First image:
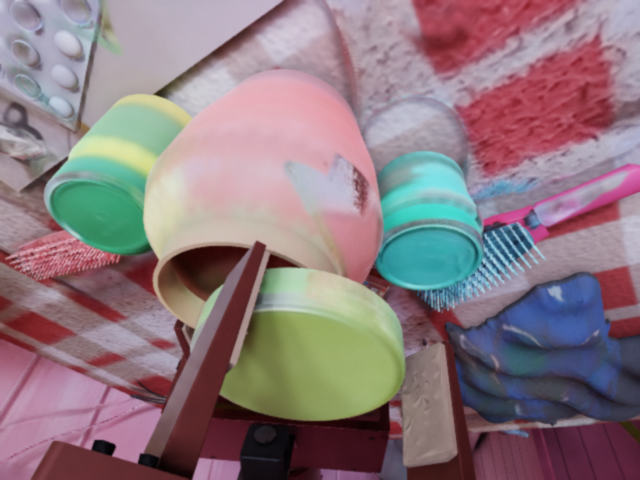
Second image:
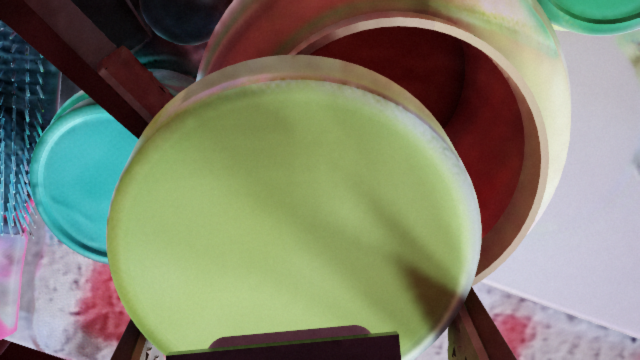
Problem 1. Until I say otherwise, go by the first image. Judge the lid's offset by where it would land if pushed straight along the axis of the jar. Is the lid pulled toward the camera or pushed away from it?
pushed

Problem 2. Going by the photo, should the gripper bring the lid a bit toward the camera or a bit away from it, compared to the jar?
A bit toward the camera, 2.9 mm.

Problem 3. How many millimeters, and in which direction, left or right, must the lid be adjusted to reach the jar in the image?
26.0 mm, left

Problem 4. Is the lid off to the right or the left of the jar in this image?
The right

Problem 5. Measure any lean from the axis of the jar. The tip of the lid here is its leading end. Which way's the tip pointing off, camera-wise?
Away from the camera.

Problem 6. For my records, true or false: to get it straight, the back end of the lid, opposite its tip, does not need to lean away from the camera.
False

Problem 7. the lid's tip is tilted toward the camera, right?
no
